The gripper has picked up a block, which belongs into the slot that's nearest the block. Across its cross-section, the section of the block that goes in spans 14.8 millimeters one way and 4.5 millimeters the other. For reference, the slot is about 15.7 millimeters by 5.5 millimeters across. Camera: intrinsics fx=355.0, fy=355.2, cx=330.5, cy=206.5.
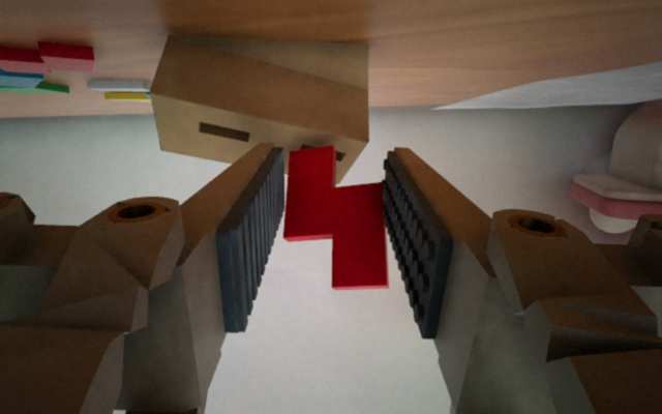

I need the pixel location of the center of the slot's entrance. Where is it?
[322, 153]
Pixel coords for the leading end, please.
[312, 151]
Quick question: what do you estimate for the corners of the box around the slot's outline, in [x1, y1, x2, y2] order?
[298, 143, 346, 161]
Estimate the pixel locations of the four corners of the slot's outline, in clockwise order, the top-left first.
[302, 143], [346, 153], [341, 161], [298, 152]
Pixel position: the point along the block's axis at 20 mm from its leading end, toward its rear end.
[310, 207]
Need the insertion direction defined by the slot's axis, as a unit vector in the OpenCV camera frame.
[0.03, -0.90, 0.44]
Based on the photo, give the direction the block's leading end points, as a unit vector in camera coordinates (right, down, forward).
[0.02, -0.91, 0.41]
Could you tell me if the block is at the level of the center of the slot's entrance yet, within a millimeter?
No
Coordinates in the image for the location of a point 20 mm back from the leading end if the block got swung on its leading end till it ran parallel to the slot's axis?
[309, 206]
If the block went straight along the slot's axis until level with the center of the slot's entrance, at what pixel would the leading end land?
[313, 142]
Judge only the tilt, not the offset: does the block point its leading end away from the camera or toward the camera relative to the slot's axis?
Toward
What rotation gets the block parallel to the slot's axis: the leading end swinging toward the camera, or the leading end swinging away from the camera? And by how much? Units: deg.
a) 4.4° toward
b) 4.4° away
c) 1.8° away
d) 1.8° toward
c
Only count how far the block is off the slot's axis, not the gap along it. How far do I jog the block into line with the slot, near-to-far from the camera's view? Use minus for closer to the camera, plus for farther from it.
+5.8 mm
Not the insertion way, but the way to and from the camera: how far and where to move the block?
5.8 mm farther from the camera
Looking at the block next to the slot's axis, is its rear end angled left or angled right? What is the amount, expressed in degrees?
1.0° right
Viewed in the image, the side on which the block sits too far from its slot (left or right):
Left
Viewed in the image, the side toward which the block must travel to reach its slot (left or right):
Right
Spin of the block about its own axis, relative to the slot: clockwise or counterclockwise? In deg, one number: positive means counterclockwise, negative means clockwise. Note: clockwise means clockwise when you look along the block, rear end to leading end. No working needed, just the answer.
33.5
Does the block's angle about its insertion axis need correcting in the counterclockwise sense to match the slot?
No.
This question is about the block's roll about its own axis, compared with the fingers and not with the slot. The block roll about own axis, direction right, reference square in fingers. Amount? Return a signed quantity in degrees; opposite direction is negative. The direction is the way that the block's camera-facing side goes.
-16.8
